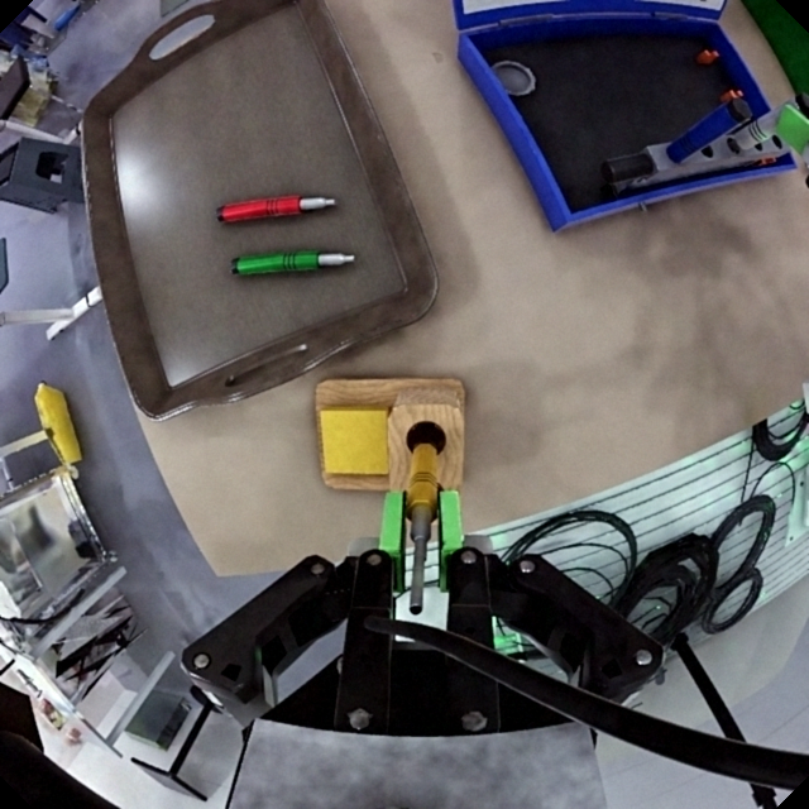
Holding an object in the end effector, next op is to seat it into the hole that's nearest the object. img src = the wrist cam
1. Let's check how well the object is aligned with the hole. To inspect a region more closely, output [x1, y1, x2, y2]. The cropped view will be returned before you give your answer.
[340, 400, 470, 530]
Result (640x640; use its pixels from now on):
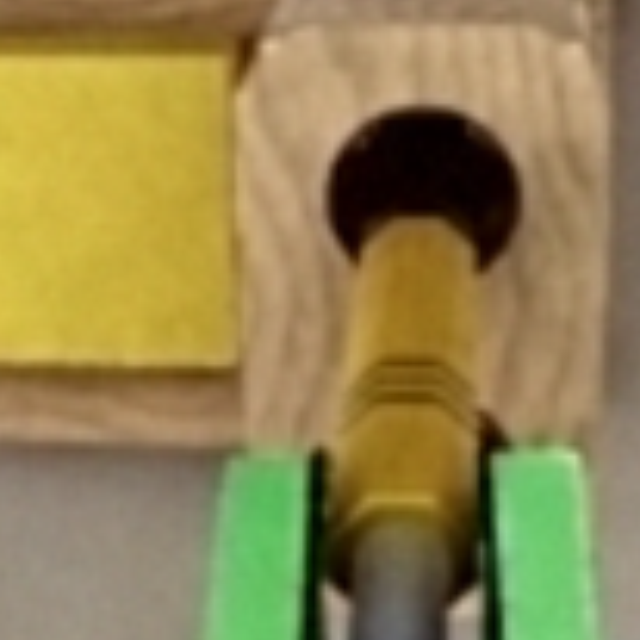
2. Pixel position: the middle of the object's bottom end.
(419, 245)
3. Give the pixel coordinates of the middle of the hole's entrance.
(423, 199)
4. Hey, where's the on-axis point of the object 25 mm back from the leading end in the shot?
(415, 327)
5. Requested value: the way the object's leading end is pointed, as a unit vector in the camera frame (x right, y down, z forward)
[0.07, -0.24, 0.97]
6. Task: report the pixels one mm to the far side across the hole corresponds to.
7.7
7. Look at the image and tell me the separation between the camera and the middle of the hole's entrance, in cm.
23.0 cm
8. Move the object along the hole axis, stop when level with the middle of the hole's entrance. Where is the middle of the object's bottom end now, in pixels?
(421, 227)
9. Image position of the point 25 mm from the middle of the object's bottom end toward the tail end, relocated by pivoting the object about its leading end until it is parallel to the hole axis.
(414, 324)
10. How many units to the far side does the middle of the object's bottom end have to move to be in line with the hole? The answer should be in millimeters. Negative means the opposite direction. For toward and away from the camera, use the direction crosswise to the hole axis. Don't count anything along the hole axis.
-3.7
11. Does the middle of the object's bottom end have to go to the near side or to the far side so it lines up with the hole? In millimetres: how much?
3.7 mm to the near side
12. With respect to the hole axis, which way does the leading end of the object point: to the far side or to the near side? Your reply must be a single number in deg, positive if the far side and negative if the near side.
-1
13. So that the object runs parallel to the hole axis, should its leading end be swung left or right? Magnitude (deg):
0 degrees
